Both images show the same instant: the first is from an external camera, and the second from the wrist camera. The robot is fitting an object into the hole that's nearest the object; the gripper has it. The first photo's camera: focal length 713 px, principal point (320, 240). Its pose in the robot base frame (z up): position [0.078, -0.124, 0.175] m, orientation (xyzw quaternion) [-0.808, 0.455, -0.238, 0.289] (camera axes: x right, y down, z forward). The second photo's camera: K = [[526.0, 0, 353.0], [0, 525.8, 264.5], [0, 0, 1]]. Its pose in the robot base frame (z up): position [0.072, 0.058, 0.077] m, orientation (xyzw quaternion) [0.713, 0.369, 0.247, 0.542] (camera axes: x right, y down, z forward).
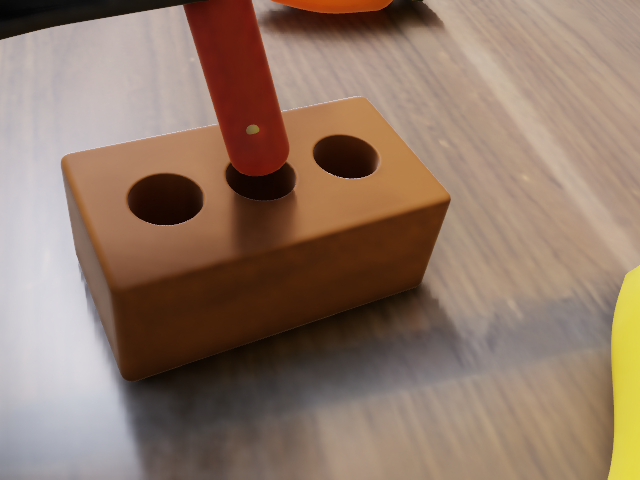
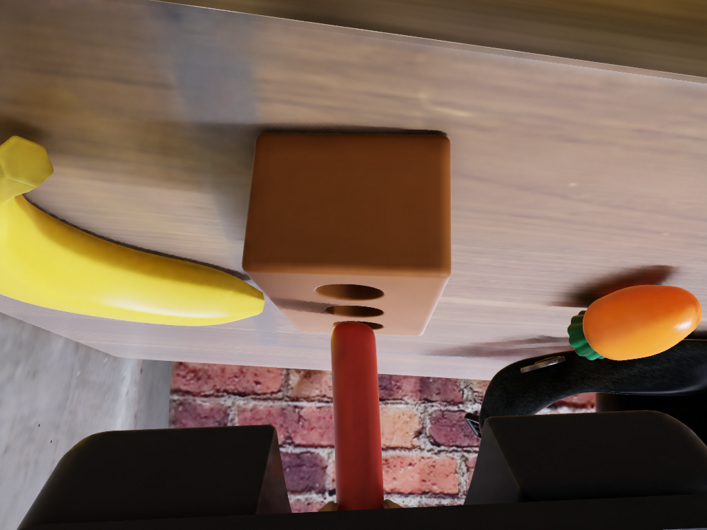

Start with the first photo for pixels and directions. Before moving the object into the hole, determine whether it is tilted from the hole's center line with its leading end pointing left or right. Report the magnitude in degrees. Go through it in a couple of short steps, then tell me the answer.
Leading end at (263, 164)
30 mm back along its center line: (239, 80)
If it were straight, that would be at (270, 72)
The difference has a component of 30.9 px left
At about 4.07 px/mm, that's 30.9 / 4.07 = 7.6 mm
Its tail end leans asin(7.6 / 30) = 15° that way, so its leading end points right
Final answer: right, 15°
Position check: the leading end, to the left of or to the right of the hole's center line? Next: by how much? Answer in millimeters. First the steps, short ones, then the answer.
Leading end at (263, 164), hole at (261, 176)
Gap along the axis ≈ 4.8 mm
Pushed straight in, it lands at (262, 176)
Its miss has a component of 0.9 px right
Scale that way ≈ 3.54 px/mm
Offset = 0.9 / 3.54 = 0.3 mm
Final answer: right, 0.3 mm
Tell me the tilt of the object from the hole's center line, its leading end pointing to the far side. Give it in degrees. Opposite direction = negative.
6
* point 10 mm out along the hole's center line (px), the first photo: (263, 148)
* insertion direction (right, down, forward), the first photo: [-0.12, 0.68, 0.72]
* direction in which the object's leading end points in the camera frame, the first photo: [0.13, 0.61, 0.78]
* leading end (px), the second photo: (352, 325)
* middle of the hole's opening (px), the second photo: (354, 311)
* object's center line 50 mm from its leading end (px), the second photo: (346, 481)
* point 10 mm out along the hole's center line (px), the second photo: (352, 340)
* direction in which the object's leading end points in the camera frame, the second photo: [0.03, -0.84, 0.54]
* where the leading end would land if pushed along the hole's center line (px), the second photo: (353, 311)
